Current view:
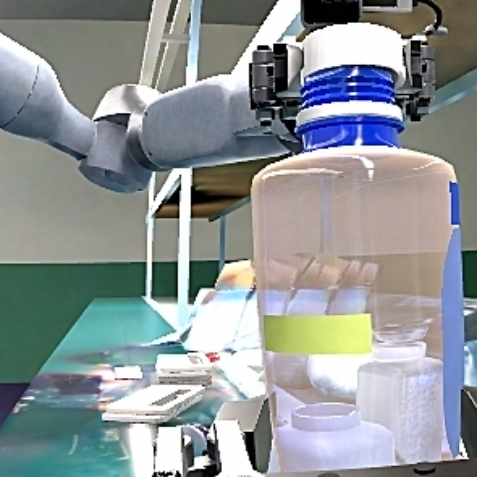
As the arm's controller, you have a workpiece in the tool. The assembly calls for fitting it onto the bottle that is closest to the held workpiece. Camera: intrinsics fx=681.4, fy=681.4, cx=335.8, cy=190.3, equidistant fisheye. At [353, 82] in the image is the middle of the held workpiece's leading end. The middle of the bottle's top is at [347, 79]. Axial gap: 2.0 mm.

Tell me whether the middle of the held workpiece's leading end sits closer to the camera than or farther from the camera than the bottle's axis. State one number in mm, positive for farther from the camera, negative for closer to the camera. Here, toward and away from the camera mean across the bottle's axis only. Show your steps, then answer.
Lower end at [353, 82], bottle at [347, 79]
Gap along the axis ≈ 2.0 mm
Pushed straight on, it lands at [353, 88]
Its miss has a component of 9.2 px farther from the camera
Scale that way ≈ 0.76 px/mm
Offset = 9.2 / 0.76 = 12.1 mm
Final answer: 12.1

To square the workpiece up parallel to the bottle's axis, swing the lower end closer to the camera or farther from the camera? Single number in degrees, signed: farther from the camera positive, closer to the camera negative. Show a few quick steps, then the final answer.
Lower end at [353, 82]
10 mm back along its center line: [352, 56]
If it were straight, that would be at [352, 55]
The difference has a component of 0.6 px farther from the camera
At about 0.84 px/mm, that's 0.6 / 0.84 = 0.7 mm
Its top leans asin(0.7 / 10) = 4° that way, so its lower end points closer to the camera
Final answer: 4

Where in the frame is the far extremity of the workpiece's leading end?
[354, 99]

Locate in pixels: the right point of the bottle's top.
[392, 77]

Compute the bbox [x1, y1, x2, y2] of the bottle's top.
[302, 66, 391, 90]

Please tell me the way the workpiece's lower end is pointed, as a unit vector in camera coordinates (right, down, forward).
[0.04, 0.98, -0.18]

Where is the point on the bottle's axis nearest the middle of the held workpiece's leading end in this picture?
[346, 73]
